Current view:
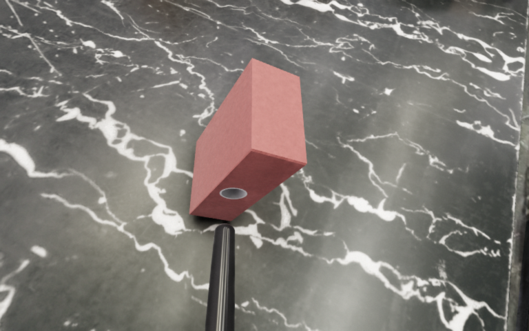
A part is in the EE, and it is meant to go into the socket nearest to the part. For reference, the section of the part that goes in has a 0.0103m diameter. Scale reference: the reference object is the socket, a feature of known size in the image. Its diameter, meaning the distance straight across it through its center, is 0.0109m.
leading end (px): (225, 224)
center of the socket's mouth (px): (233, 193)
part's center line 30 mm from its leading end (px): (221, 295)
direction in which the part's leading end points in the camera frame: [-0.03, -0.81, 0.59]
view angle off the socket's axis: 66°
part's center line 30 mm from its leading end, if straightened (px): (221, 297)
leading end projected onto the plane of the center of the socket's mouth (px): (226, 195)
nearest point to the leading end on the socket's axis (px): (232, 223)
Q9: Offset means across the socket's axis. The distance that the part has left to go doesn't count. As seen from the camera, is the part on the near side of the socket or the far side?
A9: far
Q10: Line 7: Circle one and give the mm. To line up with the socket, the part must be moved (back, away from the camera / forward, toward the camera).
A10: Forward, toward the camera, 2.2 mm
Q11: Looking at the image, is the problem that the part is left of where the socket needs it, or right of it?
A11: It's left of it.
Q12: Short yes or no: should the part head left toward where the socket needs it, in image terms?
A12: No
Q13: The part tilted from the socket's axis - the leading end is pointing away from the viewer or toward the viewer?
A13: away
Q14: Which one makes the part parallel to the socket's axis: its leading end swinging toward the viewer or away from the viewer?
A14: toward
